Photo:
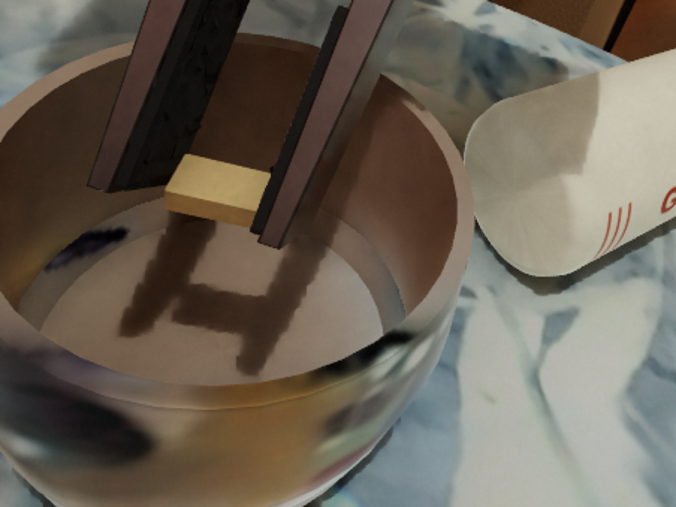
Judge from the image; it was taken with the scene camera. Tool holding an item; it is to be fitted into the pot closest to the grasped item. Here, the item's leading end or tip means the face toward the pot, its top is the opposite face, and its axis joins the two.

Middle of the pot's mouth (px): (247, 181)
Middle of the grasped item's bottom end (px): (225, 201)
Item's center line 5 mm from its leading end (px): (226, 185)
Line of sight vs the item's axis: 39 deg
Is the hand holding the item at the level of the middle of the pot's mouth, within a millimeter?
Yes
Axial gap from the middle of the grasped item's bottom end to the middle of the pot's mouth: 0.7 mm
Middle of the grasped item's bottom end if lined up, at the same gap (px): (247, 178)
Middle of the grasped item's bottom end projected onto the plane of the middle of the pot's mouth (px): (224, 204)
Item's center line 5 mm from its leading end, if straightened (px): (227, 185)
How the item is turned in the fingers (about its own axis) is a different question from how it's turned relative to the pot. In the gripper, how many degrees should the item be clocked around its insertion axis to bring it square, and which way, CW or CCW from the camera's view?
8° CW
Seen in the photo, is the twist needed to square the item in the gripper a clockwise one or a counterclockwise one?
It's a clockwise twist.
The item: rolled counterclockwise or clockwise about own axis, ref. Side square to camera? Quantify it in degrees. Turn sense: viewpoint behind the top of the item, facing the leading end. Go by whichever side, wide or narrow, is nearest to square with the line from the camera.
15 deg clockwise
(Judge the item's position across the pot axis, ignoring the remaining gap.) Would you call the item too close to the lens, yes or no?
Yes
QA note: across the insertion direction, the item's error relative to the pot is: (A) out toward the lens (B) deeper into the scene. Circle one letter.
A
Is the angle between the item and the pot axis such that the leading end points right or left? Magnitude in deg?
1 deg right
